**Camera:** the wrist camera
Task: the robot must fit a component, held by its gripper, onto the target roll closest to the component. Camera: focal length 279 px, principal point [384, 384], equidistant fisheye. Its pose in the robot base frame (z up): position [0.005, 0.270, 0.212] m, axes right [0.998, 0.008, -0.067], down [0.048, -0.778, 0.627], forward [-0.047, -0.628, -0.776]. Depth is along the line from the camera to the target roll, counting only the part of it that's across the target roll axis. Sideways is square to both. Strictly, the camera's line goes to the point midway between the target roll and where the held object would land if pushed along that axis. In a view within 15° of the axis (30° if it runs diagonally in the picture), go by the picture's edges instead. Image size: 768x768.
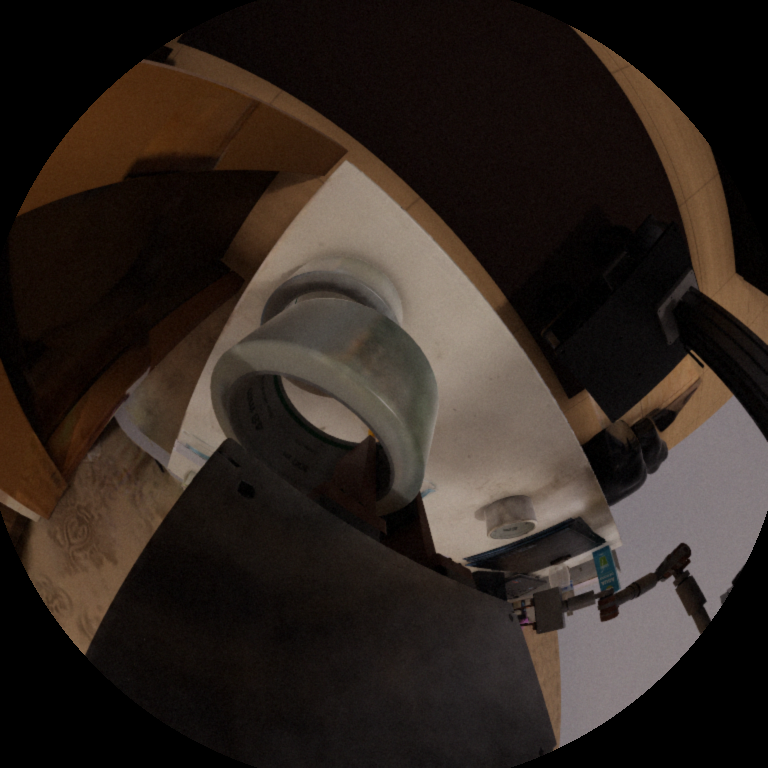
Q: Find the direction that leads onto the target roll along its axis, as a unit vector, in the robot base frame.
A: [0.00, 0.00, -1.00]
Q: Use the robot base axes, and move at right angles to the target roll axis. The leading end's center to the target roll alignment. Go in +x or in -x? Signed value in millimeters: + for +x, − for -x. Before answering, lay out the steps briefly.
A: Move right ≈ -18.6 mm, along [0.93, -0.38, 0.00]
Move away from the camera ≈ 6.4 mm, along [-0.38, -0.93, 0.00]
x: -18.6 × 0.93 + 6.4 × -0.38 = -19.7 mm
So: -19.7
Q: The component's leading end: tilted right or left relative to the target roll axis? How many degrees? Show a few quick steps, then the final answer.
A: Leading end at [341, 391]
30 mm back along its center line: [317, 427]
If it were straight, that would be at [330, 432]
The difference has a component of 13.5 px left
At about 2.09 px/mm, that's 13.5 / 2.09 = 6.5 mm
Its rear end leans asin(6.5 / 30) = 13° that way, so its leading end points right
So: Right, 13°
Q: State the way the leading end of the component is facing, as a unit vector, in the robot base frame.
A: [0.21, -0.05, -0.98]
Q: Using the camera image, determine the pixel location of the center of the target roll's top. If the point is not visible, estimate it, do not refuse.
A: [327, 343]
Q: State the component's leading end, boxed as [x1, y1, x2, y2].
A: [261, 297, 439, 457]
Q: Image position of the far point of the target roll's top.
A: [310, 394]
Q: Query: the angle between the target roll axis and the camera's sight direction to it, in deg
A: 34°
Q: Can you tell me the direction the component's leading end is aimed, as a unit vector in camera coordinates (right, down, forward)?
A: [0.27, -0.56, 0.78]
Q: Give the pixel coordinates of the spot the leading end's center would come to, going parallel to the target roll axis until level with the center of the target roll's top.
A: [354, 345]
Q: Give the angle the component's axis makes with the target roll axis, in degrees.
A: 12°
